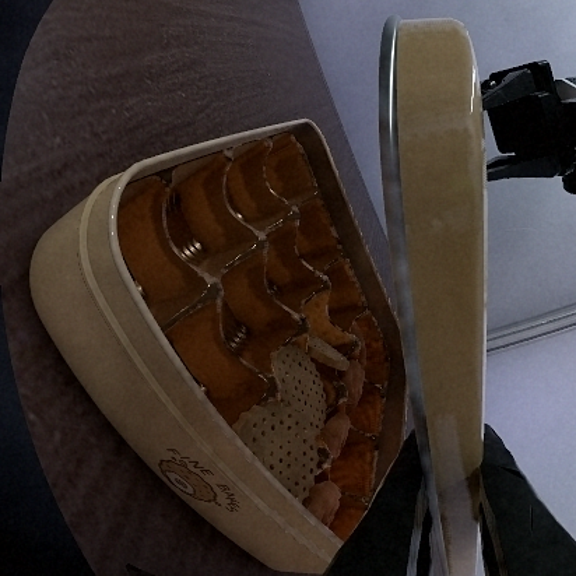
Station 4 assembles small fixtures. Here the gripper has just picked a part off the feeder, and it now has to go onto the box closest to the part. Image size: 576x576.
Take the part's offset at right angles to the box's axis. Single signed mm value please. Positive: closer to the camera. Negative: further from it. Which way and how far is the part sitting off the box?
11.8
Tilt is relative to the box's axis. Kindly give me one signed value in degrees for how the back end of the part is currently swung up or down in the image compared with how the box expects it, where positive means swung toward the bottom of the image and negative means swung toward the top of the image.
+12.6°
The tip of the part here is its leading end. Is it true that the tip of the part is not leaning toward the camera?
No
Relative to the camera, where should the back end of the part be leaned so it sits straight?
Toward the camera
